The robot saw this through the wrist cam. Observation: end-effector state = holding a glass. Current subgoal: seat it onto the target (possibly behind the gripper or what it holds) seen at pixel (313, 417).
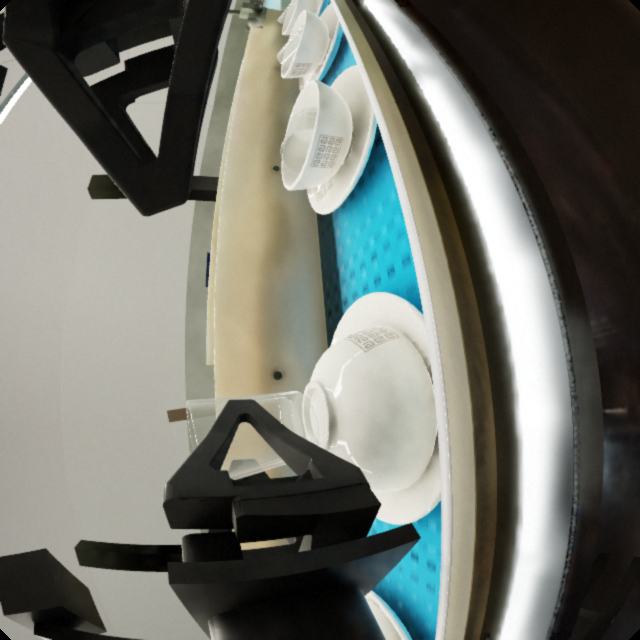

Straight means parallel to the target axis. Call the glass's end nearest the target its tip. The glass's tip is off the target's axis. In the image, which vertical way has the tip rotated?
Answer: Up
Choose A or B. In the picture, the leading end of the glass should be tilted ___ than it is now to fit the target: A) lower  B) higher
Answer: A
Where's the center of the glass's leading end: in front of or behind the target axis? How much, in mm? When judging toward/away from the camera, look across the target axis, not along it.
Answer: In front, 1.9 mm
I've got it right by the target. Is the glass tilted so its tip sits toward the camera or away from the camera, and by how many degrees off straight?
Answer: Tip away from the camera, 7°
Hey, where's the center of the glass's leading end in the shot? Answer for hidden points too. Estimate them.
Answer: (304, 422)
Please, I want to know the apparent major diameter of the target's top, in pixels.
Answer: 72 px
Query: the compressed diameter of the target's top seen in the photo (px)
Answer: 25 px
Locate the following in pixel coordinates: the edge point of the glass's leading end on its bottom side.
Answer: (311, 454)
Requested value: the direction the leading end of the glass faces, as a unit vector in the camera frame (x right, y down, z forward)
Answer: [0.86, -0.06, 0.50]
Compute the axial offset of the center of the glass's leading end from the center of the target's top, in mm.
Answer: 6.9 mm
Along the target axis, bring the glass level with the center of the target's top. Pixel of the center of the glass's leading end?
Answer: (315, 421)
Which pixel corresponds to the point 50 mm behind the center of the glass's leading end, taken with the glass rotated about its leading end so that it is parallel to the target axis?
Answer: (221, 428)
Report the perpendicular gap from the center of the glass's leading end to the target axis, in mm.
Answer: 3.3 mm
